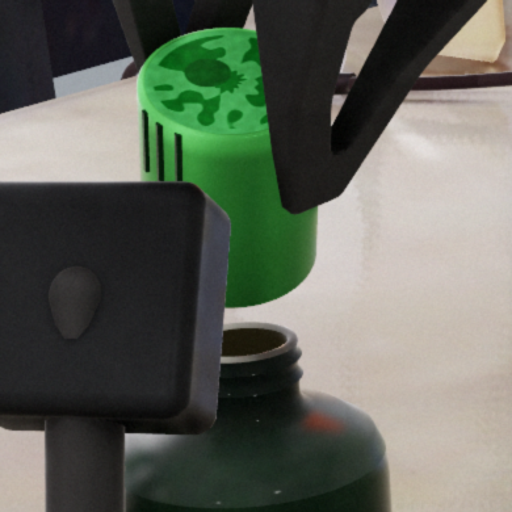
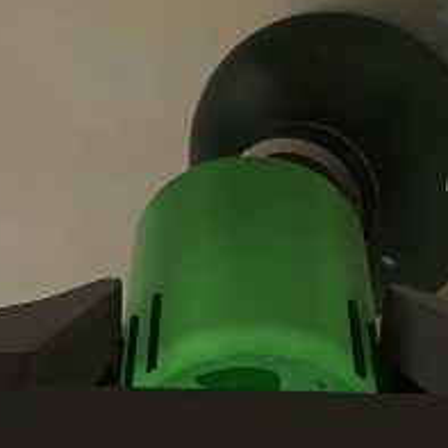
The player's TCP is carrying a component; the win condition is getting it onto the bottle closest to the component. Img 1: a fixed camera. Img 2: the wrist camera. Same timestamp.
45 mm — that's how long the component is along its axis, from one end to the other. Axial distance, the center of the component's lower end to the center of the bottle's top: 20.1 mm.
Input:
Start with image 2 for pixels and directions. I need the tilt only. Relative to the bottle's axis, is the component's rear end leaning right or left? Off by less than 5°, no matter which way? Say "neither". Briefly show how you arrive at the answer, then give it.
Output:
Leading end at (248, 253)
30 mm back along its center line: (250, 378)
If it were straight, that would be at (172, 322)
The difference has a component of 70.0 px right
At about 6.78 px/mm, that's 70.0 / 6.78 = 10.3 mm
Its rear end leans asin(10.3 / 30) = 20° that way, so its leading end points left
=> right

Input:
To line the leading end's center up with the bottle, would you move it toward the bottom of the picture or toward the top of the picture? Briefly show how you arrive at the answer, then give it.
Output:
Leading end at (248, 253), bottle at (289, 211)
Gap along the axis ≈ 20.1 mm
Pushed straight on, it lands at (289, 216)
Its miss has a component of 4.6 px toward the bottom of the picture
Scale that way ≈ 5.56 px/mm
Offset = 4.6 / 5.56 = 0.8 mm
=> up

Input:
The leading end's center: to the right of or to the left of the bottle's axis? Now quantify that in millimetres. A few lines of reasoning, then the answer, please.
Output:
Leading end at (248, 253), bottle at (289, 211)
Gap along the axis ≈ 20.1 mm
Pushed straight on, it lands at (289, 216)
Its miss has a component of 0.8 px right
Scale that way ≈ 5.57 px/mm
Offset = 0.8 / 5.57 = 0.1 mm
=> right, 0.1 mm

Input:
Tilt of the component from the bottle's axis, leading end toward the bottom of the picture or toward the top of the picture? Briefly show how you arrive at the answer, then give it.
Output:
Leading end at (248, 253)
30 mm back along its center line: (250, 378)
If it were straight, that would be at (172, 322)
The difference has a component of 53.7 px toward the bottom of the picture
At about 6.63 px/mm, that's 53.7 / 6.63 = 8.1 mm
Its rear end leans asin(8.1 / 30) = 16° that way, so its leading end points toward the top of the picture
=> up
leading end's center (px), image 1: (230, 250)
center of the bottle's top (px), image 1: (239, 339)
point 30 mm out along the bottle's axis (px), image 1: (228, 204)
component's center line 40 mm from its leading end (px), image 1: (229, 101)
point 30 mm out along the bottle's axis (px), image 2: (224, 269)
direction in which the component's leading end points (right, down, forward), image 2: [-0.01, -0.57, 0.82]
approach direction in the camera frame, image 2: [0.35, -0.31, 0.89]
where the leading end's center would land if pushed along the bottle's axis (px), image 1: (237, 340)

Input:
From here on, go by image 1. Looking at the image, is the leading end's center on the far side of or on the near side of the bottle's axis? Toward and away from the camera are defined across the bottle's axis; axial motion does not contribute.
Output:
near side

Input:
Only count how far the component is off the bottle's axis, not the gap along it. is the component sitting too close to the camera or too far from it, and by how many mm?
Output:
too close to the camera, 0.7 mm
